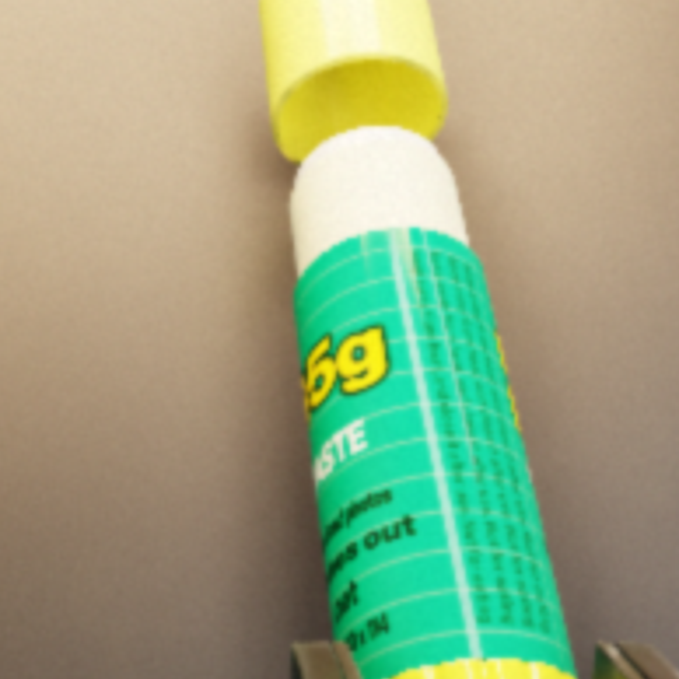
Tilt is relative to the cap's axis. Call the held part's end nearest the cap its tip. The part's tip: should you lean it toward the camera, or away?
toward
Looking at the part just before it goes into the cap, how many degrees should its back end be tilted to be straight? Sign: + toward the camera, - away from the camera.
-5°
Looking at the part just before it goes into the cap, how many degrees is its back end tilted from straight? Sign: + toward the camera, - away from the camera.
+5°
